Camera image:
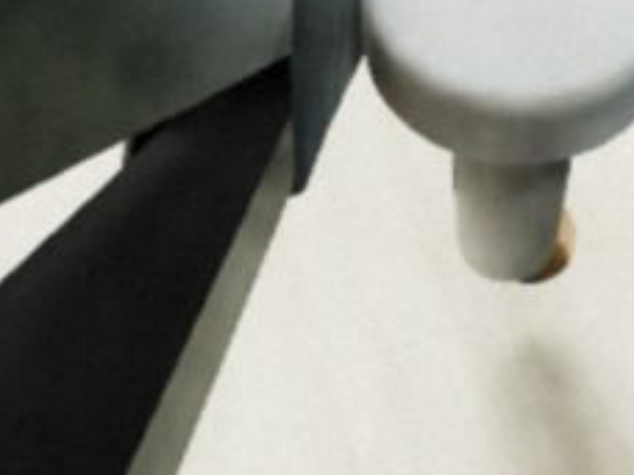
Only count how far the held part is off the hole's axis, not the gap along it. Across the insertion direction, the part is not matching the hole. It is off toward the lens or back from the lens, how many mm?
Toward the lens, 10.5 mm.
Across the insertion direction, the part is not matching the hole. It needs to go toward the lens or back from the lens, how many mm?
Back from the lens, 10.5 mm.
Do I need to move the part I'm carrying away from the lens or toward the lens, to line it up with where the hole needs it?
I need to move it away from the lens.
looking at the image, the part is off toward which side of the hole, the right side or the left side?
the left side
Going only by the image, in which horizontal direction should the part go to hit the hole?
Rightward
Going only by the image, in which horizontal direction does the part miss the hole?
Leftward
